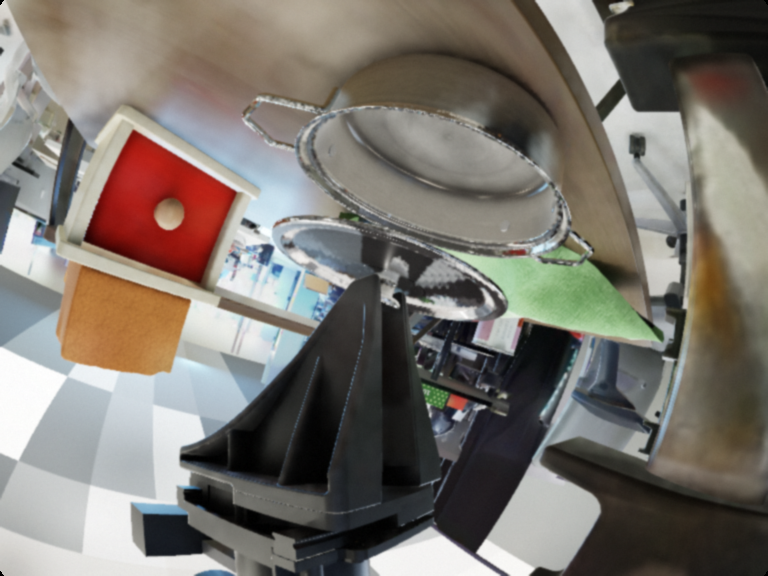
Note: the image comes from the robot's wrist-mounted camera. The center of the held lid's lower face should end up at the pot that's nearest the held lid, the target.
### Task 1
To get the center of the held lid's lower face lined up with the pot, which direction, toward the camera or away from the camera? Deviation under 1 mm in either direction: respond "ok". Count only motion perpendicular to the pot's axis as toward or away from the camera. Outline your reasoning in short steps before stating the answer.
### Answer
Leading end at [387, 275], pot at [426, 203]
Gap along the axis ≈ 25.4 mm
Pushed straight on, it lands at [407, 219]
Its miss has a component of 21.6 px away from the camera
Scale that way ≈ 0.91 px/mm
Offset = 21.6 / 0.91 = 23.7 mm
=> Toward
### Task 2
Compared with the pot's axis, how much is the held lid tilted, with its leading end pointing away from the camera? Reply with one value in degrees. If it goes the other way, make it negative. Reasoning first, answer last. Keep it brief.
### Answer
If it were straight, the held lid would be seen about 81° from end-on
It's seen about 75° from end-on
Its rear end leans 81 - 75 = 6° toward the camera, so its leading end points away from the camera
=> +6
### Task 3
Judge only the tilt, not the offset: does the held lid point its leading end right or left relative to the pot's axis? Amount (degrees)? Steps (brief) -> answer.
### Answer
Leading end at [387, 275]
10 mm back along its center line: [379, 298]
If it were straight, that would be at [378, 298]
The difference has a component of 0.4 px right
At about 2.51 px/mm, that's 0.4 / 2.51 = 0.2 mm
Its rear end leans asin(0.2 / 10) = 1° that way, so its leading end points left
=> 1° left
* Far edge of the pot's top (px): [412, 238]
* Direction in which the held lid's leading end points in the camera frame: [0.31, -0.92, 0.22]
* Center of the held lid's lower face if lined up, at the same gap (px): [403, 270]
